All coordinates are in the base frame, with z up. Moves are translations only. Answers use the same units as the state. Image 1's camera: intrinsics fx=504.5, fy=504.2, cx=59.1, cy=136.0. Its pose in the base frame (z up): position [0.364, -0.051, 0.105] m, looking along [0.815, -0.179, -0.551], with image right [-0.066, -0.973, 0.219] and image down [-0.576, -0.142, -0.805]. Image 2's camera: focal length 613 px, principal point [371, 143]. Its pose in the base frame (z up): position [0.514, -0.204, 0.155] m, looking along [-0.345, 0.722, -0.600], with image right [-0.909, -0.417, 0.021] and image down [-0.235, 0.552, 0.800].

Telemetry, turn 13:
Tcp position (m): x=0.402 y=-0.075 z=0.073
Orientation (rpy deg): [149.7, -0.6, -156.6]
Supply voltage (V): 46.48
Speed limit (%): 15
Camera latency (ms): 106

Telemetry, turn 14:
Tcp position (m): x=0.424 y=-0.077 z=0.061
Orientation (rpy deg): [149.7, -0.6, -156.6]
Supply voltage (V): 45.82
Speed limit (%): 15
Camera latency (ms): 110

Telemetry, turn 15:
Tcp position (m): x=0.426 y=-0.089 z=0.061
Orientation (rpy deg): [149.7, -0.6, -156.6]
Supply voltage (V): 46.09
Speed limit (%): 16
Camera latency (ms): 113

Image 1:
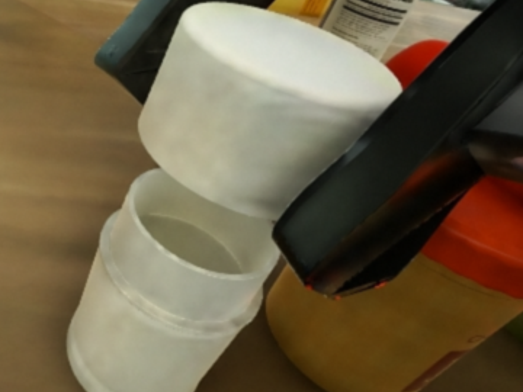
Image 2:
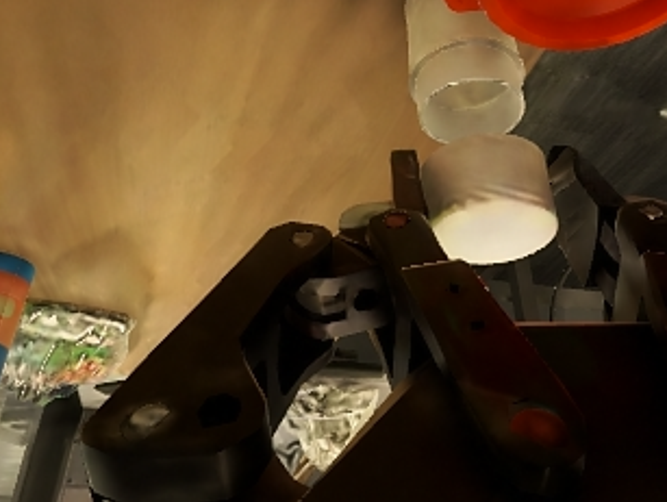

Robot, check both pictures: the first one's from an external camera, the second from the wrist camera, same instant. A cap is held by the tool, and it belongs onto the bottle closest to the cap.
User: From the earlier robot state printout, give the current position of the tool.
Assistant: x=0.426 y=-0.089 z=0.061
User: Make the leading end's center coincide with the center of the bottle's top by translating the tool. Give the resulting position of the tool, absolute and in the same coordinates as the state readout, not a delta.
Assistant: x=0.428 y=-0.091 z=0.044
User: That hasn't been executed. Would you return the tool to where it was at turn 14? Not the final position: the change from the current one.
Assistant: x=-0.002 y=0.012 z=0.000
